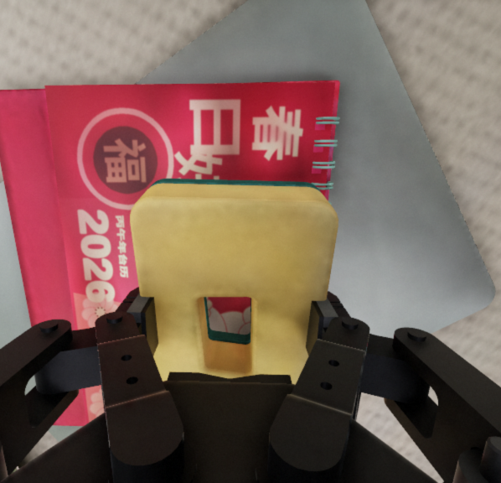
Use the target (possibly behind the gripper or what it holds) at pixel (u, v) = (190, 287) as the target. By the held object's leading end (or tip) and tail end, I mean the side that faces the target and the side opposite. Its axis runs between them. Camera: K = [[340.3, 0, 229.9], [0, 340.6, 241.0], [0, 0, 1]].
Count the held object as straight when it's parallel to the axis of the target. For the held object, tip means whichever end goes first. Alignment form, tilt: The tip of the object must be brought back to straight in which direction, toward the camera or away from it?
The tip must be brought back 7.4° away from the camera.
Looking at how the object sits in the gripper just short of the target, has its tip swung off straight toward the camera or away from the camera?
Its tip has swung 7.4° toward the camera.
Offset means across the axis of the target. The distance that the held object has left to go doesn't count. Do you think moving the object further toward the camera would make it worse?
Yes
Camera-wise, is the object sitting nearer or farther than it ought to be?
nearer
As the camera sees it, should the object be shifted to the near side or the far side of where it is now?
the far side
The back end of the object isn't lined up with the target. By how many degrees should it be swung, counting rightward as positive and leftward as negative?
-2.4°
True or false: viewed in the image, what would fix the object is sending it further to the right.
False
